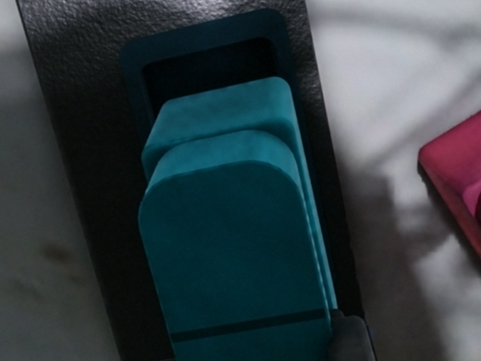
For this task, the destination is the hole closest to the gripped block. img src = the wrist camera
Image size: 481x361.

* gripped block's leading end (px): [249, 208]
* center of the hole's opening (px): [231, 172]
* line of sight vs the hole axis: 19°
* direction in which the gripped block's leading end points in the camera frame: [0.11, -0.27, 0.96]
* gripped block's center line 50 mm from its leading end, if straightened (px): [273, 308]
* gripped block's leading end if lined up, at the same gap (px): [234, 188]
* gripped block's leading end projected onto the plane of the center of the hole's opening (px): [246, 192]
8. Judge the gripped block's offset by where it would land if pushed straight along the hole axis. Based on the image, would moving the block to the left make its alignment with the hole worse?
No
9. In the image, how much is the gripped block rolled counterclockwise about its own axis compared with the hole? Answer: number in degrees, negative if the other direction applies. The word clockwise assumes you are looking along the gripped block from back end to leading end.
1
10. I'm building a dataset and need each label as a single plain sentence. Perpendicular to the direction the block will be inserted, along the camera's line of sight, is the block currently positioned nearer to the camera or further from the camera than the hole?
It is positioned further from the camera.
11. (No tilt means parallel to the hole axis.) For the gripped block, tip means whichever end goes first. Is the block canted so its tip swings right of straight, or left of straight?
Right
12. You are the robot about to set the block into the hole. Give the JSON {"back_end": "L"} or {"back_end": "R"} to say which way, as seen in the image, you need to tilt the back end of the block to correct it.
{"back_end": "R"}
